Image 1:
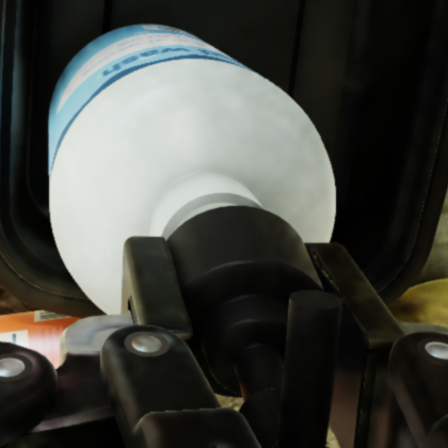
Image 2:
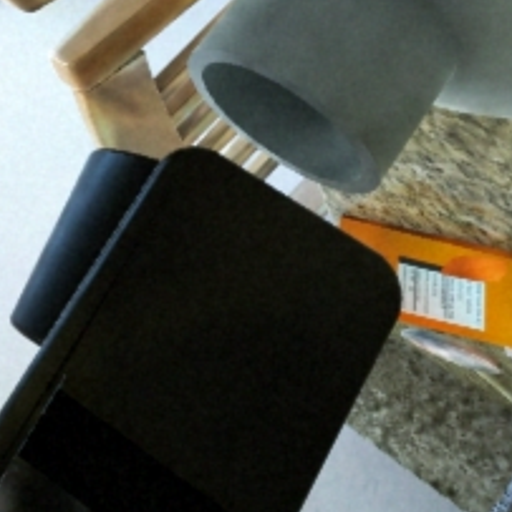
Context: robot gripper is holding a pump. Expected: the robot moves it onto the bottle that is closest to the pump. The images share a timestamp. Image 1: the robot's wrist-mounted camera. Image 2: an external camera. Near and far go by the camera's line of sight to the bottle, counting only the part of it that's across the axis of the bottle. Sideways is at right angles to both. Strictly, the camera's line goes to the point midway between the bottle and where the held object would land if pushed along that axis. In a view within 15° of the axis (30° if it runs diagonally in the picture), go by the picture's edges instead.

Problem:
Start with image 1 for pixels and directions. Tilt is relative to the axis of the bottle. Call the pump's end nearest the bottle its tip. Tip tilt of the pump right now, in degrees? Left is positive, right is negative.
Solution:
-8.3°

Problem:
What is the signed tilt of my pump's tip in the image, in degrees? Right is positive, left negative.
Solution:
8.3°

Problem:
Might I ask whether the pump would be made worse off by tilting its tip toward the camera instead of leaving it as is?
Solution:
Yes
